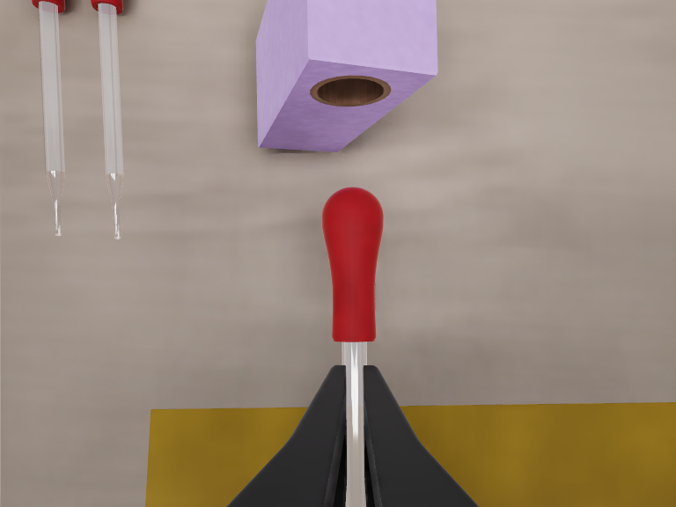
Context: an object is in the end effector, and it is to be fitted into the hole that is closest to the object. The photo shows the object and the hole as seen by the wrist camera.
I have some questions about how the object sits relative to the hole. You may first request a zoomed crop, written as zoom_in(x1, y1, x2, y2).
zoom_in(200, 60, 600, 460)
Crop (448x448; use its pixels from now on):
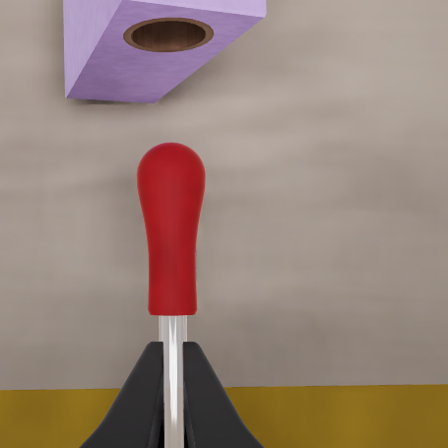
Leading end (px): [170, 143]
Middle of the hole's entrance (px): [168, 36]
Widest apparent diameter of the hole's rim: 75 px
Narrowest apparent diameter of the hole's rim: 29 px
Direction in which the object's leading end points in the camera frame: [-0.01, -0.99, 0.14]

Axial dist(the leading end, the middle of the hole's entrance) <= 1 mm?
No
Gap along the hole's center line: 0.0223 m
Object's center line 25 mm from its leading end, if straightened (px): [173, 255]
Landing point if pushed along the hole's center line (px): [168, 44]

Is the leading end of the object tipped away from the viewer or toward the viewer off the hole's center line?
Away

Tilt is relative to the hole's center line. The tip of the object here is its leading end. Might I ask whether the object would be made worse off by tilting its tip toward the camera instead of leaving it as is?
No

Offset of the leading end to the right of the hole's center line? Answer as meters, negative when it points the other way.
-0.0001

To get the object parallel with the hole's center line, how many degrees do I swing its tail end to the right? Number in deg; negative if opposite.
0

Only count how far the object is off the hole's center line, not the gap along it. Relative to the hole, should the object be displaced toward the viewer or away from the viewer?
Toward the viewer

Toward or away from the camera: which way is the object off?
Away from the camera
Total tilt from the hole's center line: 7°
